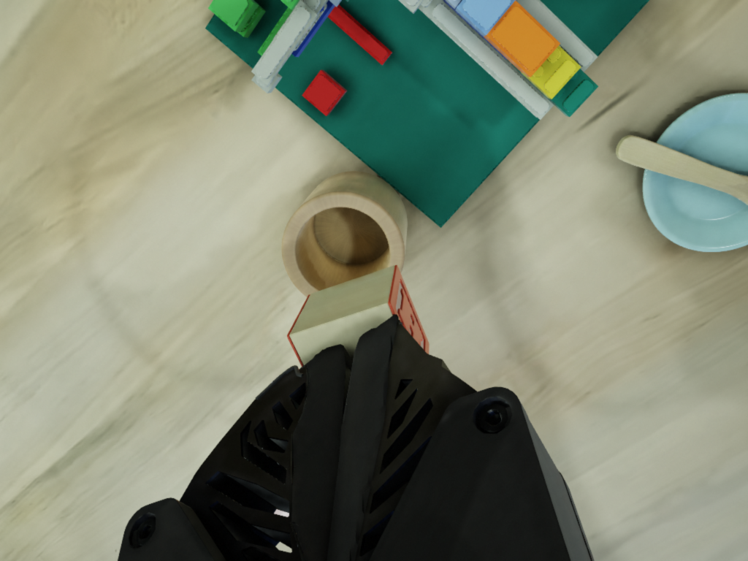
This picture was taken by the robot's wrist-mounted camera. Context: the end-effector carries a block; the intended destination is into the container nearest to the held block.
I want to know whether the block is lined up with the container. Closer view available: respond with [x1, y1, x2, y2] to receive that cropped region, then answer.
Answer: [180, 100, 490, 410]
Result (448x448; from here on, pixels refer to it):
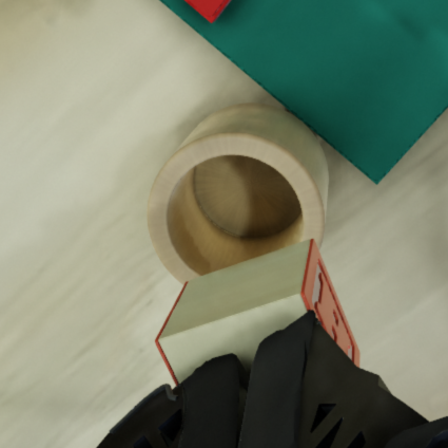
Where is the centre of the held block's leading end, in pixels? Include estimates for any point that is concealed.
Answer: (273, 316)
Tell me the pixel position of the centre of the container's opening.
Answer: (234, 222)
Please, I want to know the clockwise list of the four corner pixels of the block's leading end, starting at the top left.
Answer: (185, 280), (313, 237), (360, 352), (236, 390)
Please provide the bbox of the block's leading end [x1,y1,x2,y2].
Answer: [185, 237, 360, 390]
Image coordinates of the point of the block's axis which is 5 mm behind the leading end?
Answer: (271, 326)
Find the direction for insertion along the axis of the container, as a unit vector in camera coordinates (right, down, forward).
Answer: [0.08, -0.35, 0.93]
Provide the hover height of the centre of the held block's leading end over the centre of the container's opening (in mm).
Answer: 87 mm
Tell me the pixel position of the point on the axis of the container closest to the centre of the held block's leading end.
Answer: (185, 339)
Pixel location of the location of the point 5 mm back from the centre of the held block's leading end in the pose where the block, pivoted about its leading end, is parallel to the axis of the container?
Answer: (271, 326)
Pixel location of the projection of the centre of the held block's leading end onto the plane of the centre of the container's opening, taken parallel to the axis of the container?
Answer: (296, 204)
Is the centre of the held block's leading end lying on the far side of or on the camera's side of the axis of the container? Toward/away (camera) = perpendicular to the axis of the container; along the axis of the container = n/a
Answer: Camera's side
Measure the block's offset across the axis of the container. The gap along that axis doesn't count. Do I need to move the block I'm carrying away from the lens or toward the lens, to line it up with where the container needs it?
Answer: I need to move it away from the lens.
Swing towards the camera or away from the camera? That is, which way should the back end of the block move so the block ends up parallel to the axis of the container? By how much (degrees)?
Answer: Towards, 2 degrees
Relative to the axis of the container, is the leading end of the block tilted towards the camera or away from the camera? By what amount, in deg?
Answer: Towards, 2 degrees
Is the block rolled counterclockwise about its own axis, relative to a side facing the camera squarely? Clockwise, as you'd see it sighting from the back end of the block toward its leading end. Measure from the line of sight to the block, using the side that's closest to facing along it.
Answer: Yes
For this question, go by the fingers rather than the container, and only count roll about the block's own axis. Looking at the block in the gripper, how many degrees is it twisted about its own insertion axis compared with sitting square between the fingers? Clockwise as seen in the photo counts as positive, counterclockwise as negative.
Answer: 4°
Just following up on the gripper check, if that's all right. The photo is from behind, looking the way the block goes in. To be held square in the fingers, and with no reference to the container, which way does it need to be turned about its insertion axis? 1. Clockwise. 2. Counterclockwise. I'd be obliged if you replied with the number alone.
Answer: 2
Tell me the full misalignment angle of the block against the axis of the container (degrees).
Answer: 2 degrees
